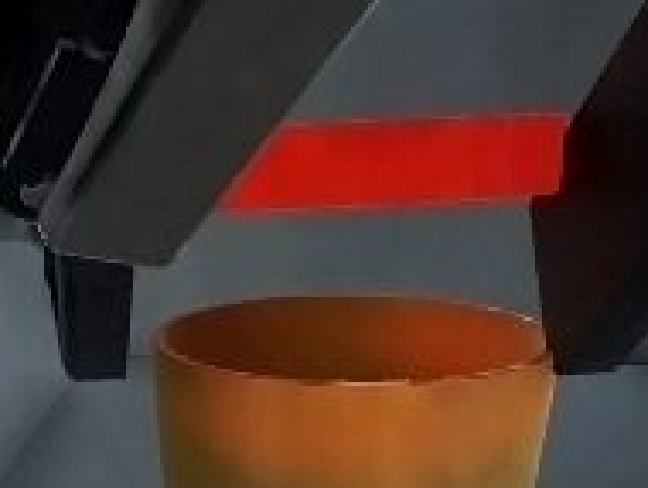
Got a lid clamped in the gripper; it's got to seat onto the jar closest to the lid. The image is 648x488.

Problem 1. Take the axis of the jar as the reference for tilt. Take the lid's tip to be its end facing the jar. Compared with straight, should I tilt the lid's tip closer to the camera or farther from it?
Farther from the camera.
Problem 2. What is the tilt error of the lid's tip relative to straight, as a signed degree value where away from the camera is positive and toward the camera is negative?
-6°
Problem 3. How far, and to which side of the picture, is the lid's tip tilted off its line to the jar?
2° to the right
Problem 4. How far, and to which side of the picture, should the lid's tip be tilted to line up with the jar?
2° to the left
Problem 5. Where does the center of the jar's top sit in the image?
[351, 333]
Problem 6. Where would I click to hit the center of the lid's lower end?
[322, 199]
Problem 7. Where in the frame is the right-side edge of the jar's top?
[562, 335]
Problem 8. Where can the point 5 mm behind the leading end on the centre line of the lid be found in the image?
[323, 151]
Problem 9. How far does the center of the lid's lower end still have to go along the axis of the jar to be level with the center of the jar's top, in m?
0.015 m
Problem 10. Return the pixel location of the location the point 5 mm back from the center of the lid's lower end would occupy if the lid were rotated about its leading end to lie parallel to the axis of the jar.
[324, 151]
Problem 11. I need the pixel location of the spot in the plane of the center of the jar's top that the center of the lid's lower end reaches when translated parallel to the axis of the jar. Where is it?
[316, 334]
